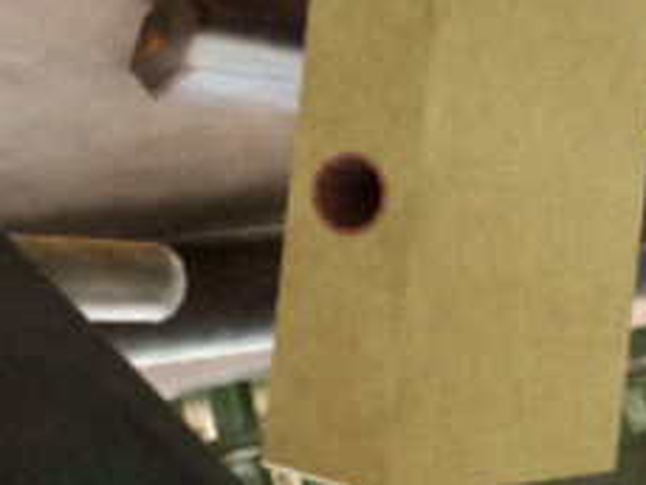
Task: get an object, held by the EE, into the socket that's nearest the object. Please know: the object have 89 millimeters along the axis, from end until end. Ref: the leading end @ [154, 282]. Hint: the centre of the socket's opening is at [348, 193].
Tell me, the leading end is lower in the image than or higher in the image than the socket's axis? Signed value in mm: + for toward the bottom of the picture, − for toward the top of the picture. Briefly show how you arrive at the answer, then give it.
Leading end at [154, 282], socket at [348, 193]
Gap along the axis ≈ 32.8 mm
Pushed straight in, it lands at [418, 284]
Its miss has a component of 88.1 px toward the bottom of the picture
Scale that way ≈ 11.78 px/mm
Offset = 88.1 / 11.78 = 7.5 mm
Answer: 7.5
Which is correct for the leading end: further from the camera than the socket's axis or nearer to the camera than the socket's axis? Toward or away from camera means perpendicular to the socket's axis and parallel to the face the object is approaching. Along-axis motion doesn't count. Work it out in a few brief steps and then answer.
Leading end at [154, 282], socket at [348, 193]
Gap along the axis ≈ 32.8 mm
Pushed straight in, it lands at [418, 284]
Its miss has a component of 71.9 px nearer to the camera
Scale that way ≈ 10.19 px/mm
Offset = 71.9 / 10.19 = 7.1 mm
Answer: nearer
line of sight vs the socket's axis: 35 deg
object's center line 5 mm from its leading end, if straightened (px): [105, 282]
